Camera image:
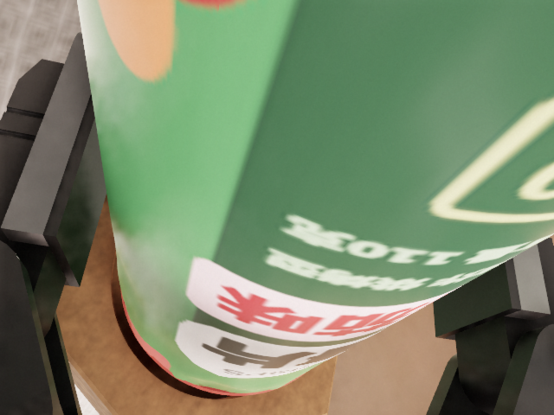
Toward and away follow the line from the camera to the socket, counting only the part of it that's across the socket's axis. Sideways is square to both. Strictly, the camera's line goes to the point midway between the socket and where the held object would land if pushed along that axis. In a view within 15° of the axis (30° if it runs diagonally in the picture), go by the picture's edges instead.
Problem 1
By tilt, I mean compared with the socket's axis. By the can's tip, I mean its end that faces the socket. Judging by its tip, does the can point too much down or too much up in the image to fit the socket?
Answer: down
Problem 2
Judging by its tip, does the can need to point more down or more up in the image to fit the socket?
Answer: up
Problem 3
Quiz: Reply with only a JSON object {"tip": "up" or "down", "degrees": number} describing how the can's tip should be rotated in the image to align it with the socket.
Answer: {"tip": "up", "degrees": 13}
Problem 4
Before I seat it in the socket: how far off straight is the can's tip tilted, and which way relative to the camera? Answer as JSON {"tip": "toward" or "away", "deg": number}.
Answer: {"tip": "away", "deg": 11}
